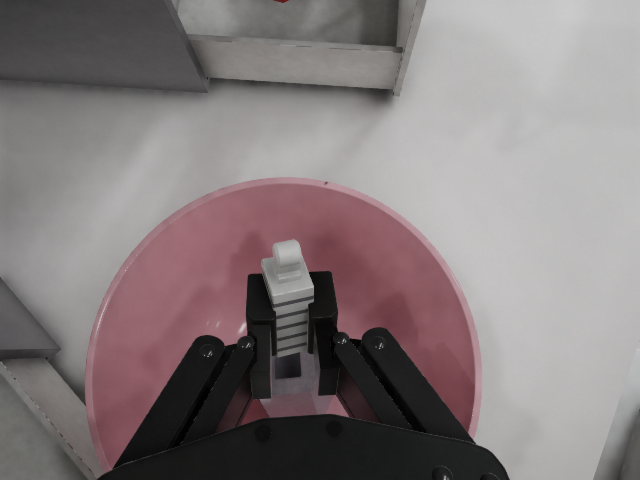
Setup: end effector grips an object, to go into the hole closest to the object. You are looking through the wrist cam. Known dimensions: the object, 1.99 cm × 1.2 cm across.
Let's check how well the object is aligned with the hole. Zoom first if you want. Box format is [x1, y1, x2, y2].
[180, 200, 450, 470]
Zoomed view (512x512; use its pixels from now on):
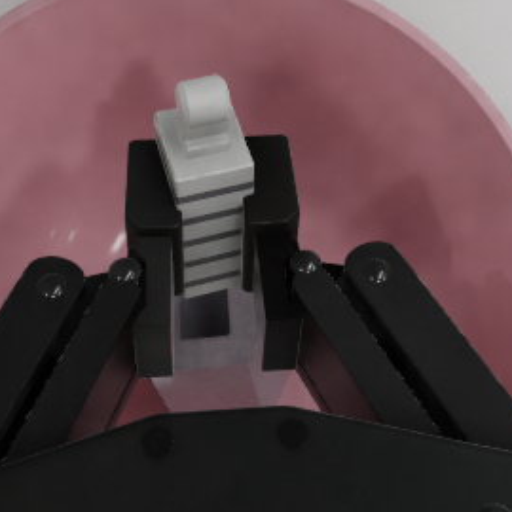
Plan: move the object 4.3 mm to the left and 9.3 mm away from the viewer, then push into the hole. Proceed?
No. Swing the object's tail end 10° to the left and 7° toward the viewer, pivoting on its leading end. Twist it 13° clockwise, as seen from its tail end. Then make that move, and guide it straight in.
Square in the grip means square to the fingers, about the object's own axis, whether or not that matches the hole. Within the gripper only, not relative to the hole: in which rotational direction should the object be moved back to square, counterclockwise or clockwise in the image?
Clockwise
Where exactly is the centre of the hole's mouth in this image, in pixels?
[195, 288]
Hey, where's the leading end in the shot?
[203, 242]
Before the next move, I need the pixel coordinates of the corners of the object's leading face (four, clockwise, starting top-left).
[156, 204], [221, 189], [254, 282], [183, 300]
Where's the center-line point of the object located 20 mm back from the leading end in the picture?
[203, 170]
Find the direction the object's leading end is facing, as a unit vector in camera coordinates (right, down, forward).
[-0.04, 0.69, 0.73]
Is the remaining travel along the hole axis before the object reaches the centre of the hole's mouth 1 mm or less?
no
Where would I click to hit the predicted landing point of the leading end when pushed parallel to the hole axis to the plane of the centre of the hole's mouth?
[228, 321]
